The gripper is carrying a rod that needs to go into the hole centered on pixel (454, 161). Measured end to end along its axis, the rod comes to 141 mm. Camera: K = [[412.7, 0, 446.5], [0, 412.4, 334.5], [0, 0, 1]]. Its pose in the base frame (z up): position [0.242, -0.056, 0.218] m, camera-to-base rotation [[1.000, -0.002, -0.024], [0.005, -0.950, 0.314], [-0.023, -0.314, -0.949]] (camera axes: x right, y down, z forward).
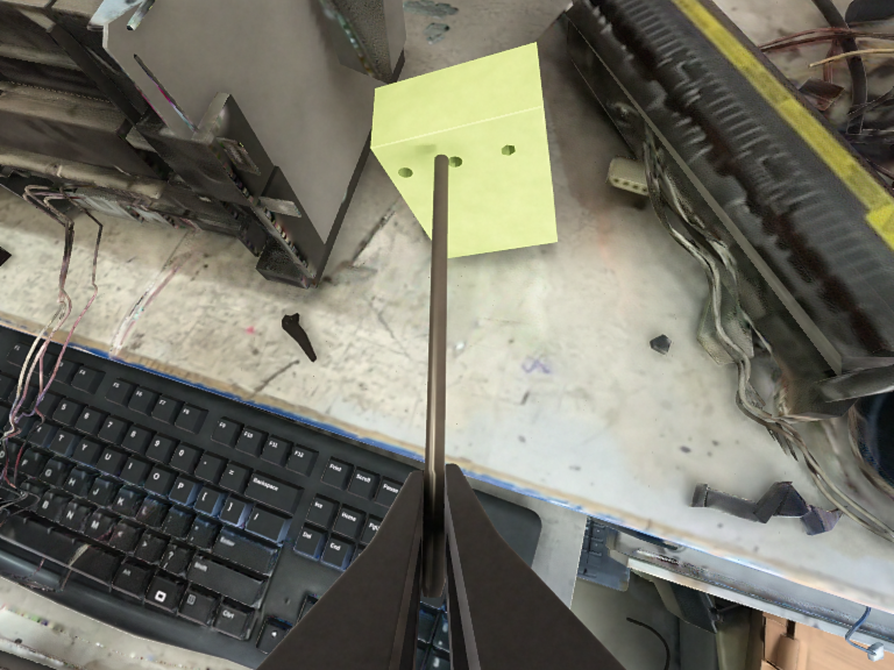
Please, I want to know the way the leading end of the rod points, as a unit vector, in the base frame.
[0.00, 1.00, -0.07]
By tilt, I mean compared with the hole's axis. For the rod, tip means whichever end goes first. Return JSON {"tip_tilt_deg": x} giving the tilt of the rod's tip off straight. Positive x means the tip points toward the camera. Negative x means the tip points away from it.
{"tip_tilt_deg": -4}
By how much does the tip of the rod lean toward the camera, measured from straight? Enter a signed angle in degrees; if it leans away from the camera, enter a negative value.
-4°
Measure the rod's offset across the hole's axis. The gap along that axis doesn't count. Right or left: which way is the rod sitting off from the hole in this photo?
left
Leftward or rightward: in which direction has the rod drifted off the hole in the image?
Leftward
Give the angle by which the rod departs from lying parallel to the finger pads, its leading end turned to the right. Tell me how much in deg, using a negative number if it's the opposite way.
1
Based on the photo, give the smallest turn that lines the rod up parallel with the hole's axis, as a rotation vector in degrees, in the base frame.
[4, 0, 0]
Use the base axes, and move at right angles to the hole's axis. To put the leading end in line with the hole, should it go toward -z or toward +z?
-z
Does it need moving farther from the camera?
Yes.
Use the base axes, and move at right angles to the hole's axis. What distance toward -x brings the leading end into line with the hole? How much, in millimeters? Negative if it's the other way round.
-5.0
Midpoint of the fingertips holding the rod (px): (434, 485)
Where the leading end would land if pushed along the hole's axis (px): (441, 143)
